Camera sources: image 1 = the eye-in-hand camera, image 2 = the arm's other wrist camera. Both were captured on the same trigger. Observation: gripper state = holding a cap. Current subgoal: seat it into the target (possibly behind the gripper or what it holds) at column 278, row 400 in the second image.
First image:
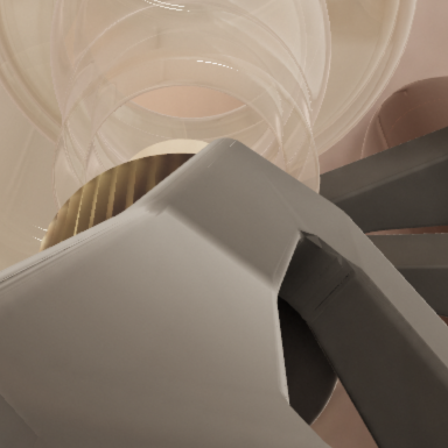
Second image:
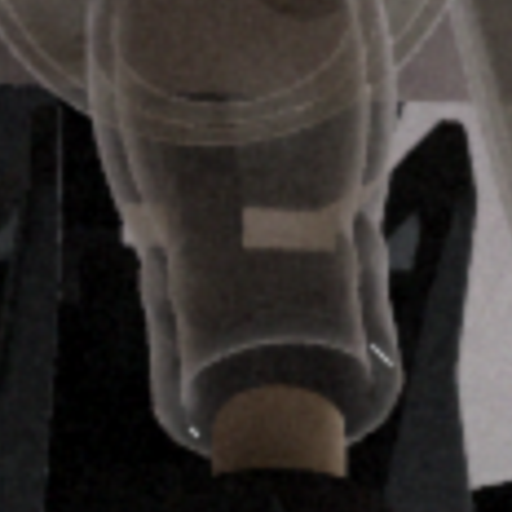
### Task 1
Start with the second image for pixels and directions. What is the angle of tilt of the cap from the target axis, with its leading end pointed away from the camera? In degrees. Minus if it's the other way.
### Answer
+2
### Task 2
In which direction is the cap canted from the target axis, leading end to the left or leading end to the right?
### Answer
Right
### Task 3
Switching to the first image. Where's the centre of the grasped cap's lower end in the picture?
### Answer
(183,196)
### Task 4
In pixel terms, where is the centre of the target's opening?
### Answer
(184,184)
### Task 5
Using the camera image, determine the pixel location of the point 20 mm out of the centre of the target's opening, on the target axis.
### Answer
(181,270)
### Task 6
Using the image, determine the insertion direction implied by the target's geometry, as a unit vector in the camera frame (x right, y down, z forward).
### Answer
[0.04, -0.33, 0.94]
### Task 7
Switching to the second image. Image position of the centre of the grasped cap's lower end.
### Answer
(279,420)
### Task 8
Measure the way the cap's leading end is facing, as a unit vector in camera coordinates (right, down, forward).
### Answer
[0.06, -0.83, 0.55]
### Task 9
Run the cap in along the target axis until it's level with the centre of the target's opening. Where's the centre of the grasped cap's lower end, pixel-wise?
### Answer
(276,400)
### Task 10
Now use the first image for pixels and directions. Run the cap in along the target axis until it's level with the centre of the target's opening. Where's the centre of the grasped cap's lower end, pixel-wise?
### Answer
(183,186)
